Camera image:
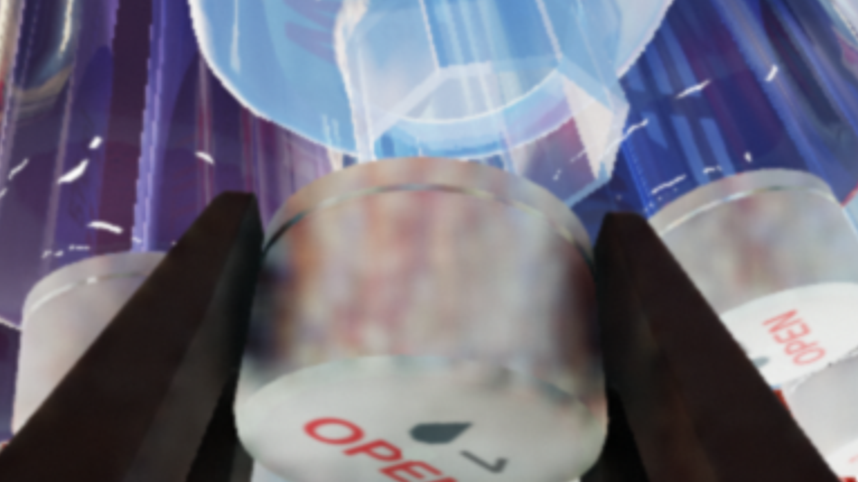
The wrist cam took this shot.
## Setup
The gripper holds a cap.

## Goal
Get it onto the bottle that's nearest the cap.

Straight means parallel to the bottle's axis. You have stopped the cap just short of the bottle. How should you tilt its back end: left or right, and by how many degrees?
Right, 10°

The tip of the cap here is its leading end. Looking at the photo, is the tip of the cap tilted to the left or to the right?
To the right.

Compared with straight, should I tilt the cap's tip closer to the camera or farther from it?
Closer to the camera.

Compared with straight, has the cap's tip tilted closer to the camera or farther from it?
Farther from the camera.

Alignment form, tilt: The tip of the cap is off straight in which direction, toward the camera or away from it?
The tip is off straight by 4° away from the camera.

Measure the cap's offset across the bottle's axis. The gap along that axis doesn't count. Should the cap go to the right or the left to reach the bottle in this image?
The right

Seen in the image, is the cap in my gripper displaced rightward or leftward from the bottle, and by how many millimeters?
Leftward, 8.3 mm

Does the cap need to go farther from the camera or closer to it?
Closer to the camera, by 6.8 mm.
